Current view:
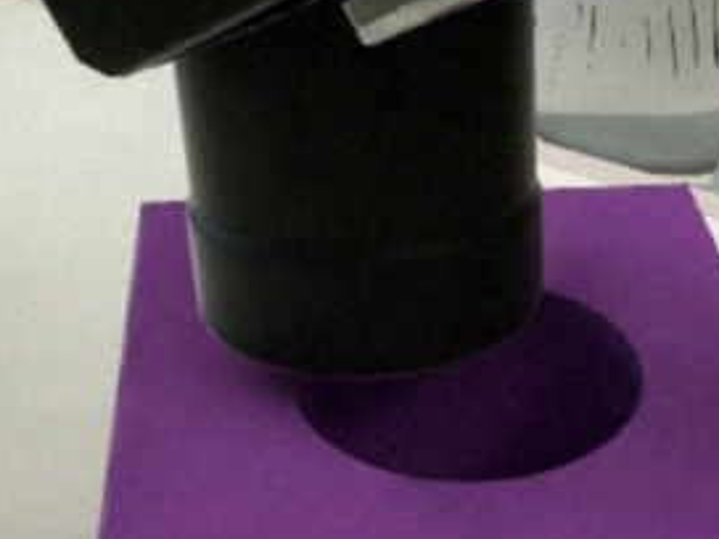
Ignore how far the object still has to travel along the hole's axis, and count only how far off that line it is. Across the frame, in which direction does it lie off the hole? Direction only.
left
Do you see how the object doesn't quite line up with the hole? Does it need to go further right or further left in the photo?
It needs to go further right.
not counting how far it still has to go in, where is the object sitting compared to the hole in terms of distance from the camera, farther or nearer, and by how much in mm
farther, 6.3 mm
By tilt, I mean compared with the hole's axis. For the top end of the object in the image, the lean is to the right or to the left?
left
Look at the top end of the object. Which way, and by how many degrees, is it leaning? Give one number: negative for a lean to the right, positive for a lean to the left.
+2°
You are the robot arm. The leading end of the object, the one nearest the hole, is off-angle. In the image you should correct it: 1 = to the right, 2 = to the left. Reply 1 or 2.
2
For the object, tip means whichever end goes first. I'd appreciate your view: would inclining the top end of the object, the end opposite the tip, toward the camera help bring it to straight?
Yes
